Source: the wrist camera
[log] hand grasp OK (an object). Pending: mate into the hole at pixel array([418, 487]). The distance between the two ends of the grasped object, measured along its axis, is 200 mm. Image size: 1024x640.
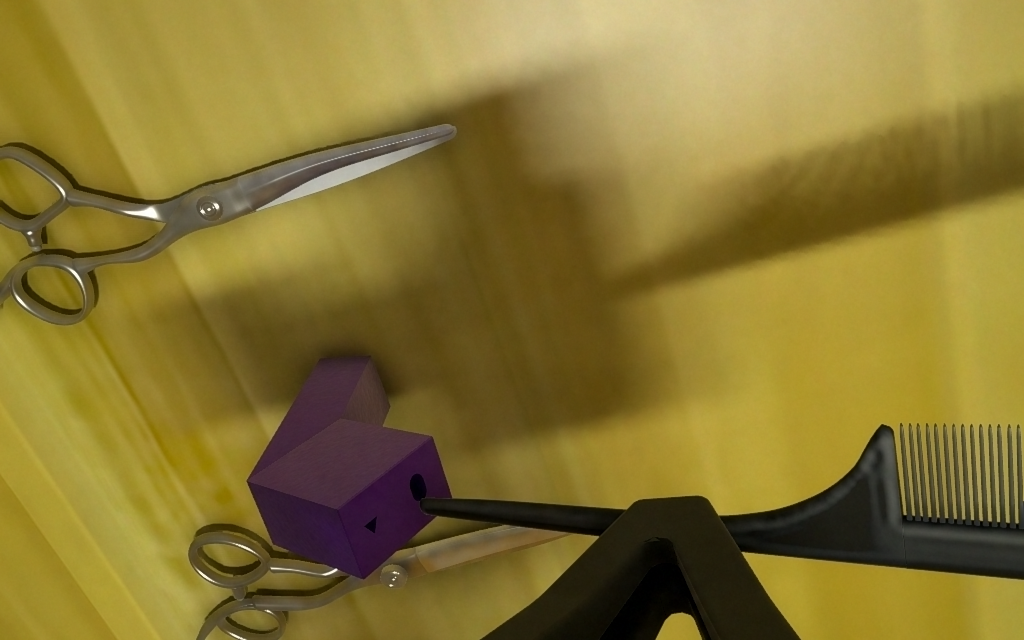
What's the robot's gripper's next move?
Tilt the object's tail end 8° down in the image and 8° closer to the camera, pivoting on its leading end. Shift the object 3.9 mm up in the image and 6.9 mm farther from the camera. Then guide it straight in.

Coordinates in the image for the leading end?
(420, 505)

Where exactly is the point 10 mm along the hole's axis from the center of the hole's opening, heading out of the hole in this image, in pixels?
(447, 495)

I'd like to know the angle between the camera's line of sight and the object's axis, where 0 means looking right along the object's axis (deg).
54

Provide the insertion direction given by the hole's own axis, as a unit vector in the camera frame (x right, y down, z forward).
[-0.76, -0.04, 0.65]

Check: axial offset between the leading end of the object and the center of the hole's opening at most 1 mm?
No

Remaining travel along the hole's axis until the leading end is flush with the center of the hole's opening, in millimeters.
9.3 mm

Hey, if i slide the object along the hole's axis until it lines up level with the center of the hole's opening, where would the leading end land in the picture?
(393, 498)

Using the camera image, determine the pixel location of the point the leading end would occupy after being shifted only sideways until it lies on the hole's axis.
(444, 494)

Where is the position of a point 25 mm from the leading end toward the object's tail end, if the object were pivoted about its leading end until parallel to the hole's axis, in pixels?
(501, 528)
